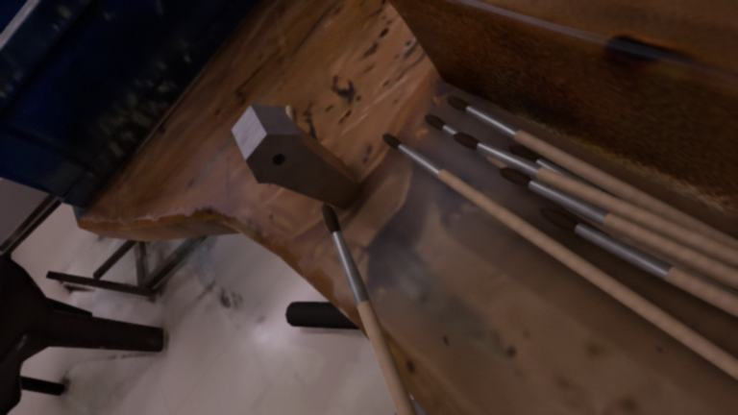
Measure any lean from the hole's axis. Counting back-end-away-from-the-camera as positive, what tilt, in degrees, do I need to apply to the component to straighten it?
-8.2 degrees
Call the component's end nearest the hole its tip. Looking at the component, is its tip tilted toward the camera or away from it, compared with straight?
toward
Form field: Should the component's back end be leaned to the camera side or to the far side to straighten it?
The back end should be leaned 8.2° to the camera side.
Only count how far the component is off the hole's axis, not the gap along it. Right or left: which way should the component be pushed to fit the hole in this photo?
It should be pushed to the left.
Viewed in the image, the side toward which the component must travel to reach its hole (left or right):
Left
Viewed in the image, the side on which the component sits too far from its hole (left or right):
Right
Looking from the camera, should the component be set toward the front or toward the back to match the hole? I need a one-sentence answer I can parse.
It should be set toward the front.
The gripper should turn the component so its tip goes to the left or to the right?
So the tip goes to the left.
